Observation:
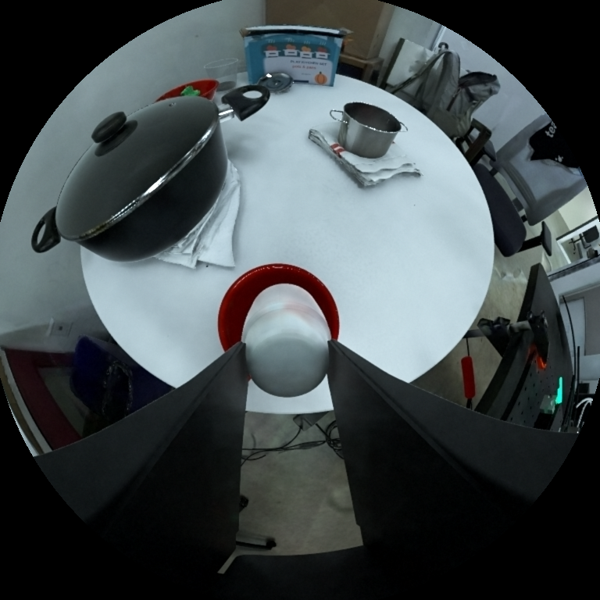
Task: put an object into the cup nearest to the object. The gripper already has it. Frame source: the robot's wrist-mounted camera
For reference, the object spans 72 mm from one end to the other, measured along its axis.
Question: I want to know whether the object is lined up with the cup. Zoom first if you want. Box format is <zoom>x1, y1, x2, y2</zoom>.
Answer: <zoom>130, 150, 380, 400</zoom>
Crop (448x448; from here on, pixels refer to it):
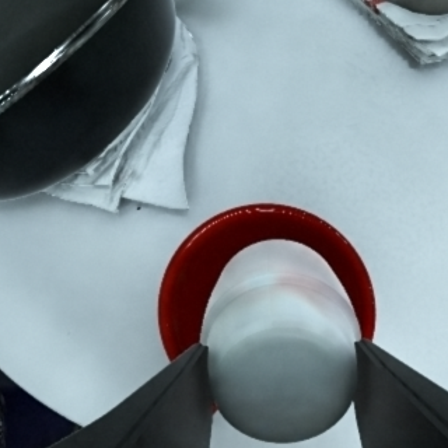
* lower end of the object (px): (277, 300)
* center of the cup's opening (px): (266, 308)
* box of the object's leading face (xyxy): [216, 239, 338, 355]
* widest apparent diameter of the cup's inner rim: 200 px
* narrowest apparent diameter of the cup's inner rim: 196 px
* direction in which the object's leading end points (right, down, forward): [-0.09, -0.25, 0.96]

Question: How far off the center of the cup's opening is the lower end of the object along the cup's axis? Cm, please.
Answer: Unclear when looking along the axis: probably 0.50 to 2.10 cm. A look from the side would settle it.
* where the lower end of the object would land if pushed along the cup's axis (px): (277, 305)
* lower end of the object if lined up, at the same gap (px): (265, 303)
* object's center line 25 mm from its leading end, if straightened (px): (277, 289)

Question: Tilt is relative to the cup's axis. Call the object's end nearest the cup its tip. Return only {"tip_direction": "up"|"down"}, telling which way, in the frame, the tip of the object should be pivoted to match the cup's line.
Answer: {"tip_direction": "down"}

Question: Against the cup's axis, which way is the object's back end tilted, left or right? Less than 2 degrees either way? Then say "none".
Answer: none

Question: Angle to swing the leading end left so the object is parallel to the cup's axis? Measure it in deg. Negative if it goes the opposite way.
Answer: -1

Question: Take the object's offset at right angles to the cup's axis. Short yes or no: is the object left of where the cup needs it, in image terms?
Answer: No

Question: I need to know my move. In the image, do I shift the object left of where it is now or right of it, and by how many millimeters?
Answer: Left of it, 4.2 mm

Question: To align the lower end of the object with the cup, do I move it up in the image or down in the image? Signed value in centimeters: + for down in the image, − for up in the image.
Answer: 0.13

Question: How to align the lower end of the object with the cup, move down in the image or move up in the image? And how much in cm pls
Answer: 0.13 cm down
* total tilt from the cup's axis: 27 degrees
